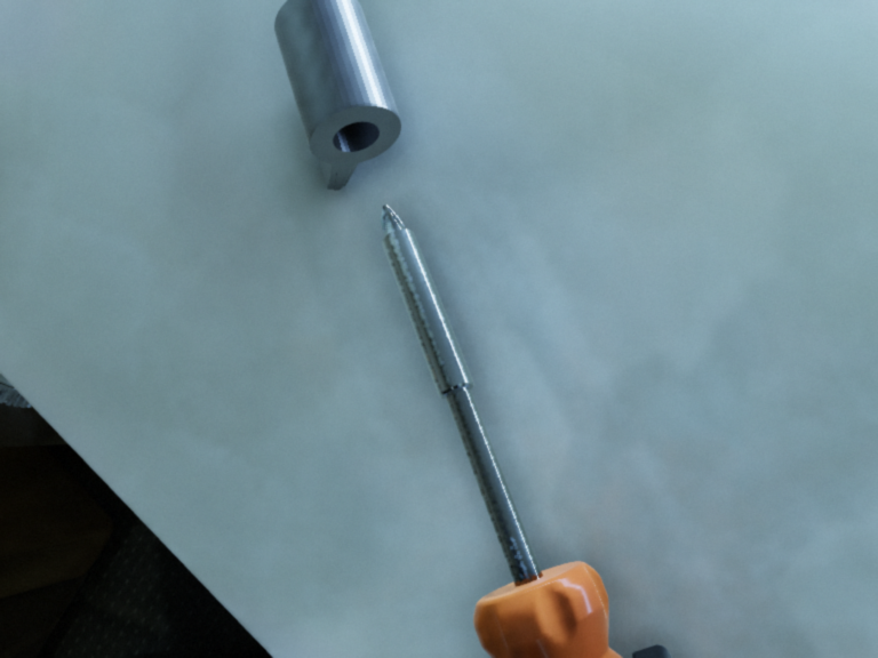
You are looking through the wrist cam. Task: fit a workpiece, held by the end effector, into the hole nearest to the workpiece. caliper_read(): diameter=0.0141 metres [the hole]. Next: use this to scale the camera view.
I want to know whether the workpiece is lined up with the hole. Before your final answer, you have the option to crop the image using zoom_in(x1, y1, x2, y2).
zoom_in(220, 80, 480, 340)
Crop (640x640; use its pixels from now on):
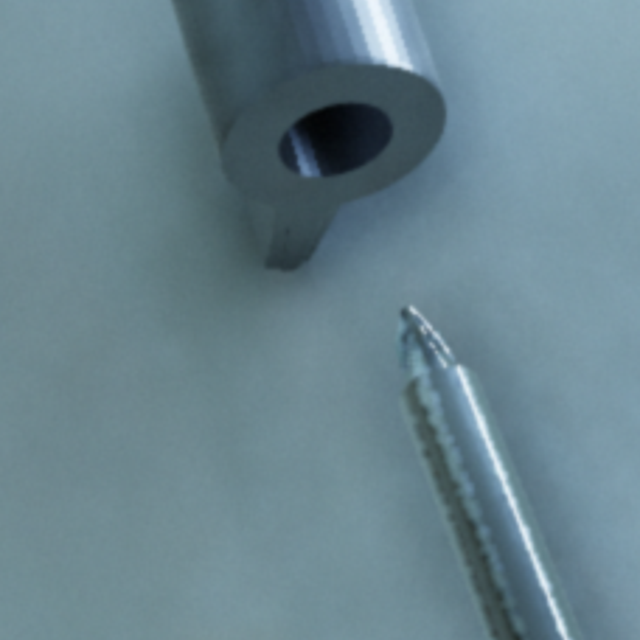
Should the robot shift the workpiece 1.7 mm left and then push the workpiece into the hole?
No. Tilt the workpiece's rear end 3° left and 7° away from the camera, pivoting on its leading end. Then make that move, and guide it straight in.
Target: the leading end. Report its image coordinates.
(406,308)
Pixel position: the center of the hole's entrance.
(336,141)
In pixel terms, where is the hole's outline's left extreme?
(279,158)
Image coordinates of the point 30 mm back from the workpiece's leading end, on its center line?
(493,531)
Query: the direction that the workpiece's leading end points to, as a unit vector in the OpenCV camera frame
[-0.34, -0.87, 0.34]
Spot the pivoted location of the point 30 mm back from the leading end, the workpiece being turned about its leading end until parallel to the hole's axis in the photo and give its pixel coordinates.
(484,546)
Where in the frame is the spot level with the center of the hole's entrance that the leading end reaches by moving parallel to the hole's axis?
(349,134)
